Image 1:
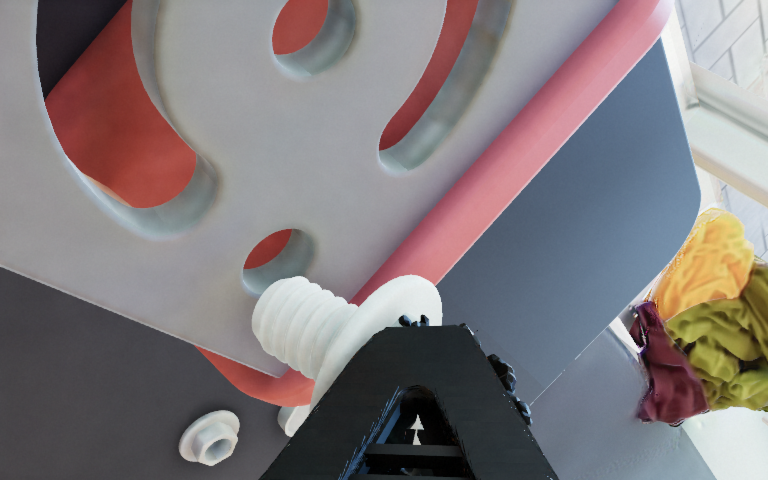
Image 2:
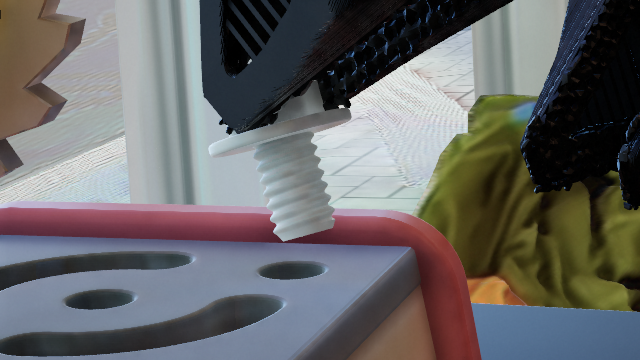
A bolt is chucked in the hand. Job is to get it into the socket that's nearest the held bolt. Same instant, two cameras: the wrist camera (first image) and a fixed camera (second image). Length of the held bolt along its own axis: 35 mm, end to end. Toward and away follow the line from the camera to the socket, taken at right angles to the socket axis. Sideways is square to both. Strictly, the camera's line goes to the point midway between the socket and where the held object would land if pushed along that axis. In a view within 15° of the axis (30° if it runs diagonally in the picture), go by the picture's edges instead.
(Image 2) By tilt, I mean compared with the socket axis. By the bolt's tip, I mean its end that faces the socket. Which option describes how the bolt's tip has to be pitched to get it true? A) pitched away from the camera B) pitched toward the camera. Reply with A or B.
A
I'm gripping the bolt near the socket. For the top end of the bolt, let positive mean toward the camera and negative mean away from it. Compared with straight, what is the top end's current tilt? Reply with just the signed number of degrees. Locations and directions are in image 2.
-14
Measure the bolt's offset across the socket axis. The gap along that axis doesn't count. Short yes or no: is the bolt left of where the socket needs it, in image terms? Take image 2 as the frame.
No
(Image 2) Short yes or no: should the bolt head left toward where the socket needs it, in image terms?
Yes
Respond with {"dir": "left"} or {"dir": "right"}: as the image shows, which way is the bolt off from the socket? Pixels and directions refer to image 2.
{"dir": "right"}
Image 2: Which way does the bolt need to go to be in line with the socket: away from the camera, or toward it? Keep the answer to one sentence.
It needs to go away from the camera.
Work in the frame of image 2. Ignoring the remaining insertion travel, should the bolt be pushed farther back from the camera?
Yes.
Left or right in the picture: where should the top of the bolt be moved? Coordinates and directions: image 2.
Right
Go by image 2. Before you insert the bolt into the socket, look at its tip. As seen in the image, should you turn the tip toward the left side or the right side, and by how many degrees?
The left side, 12 degrees
